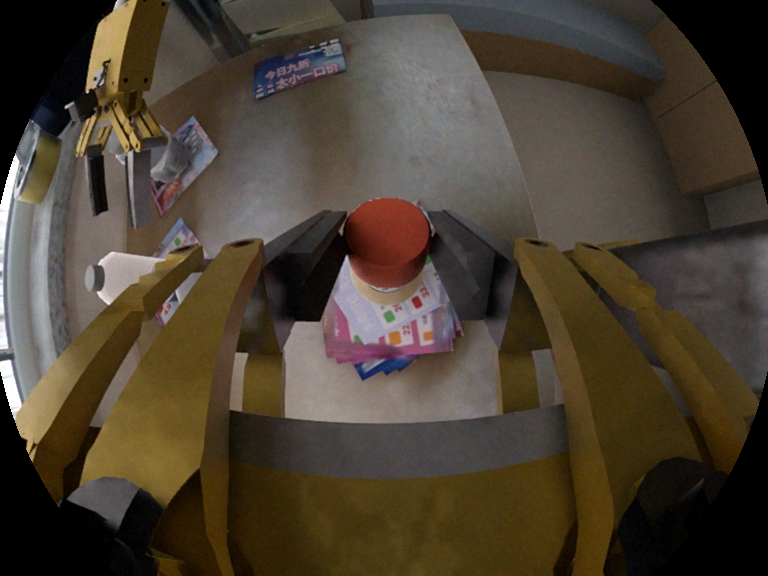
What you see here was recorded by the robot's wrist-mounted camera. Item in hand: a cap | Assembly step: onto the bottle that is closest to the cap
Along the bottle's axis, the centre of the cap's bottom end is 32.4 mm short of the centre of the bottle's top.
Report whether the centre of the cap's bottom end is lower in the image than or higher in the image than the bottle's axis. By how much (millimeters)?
Higher, 2 mm
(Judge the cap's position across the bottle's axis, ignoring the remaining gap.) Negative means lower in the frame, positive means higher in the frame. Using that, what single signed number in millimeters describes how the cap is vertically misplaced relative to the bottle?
+2 mm
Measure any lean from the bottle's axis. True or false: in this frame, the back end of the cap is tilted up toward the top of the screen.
True
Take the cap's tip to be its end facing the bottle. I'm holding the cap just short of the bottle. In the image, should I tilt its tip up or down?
Up
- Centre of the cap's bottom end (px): (387, 251)
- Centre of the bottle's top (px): (387, 262)
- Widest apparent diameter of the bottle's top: 58 px
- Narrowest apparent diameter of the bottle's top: 56 px
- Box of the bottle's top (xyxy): [358, 234, 415, 291]
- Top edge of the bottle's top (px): (386, 234)
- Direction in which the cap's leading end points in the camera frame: [0.02, 0.39, 0.92]
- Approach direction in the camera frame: [0.01, 0.00, 1.00]
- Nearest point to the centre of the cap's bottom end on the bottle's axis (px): (387, 256)
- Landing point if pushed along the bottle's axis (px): (387, 258)
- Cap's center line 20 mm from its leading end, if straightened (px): (387, 245)
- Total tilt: 22.5 deg
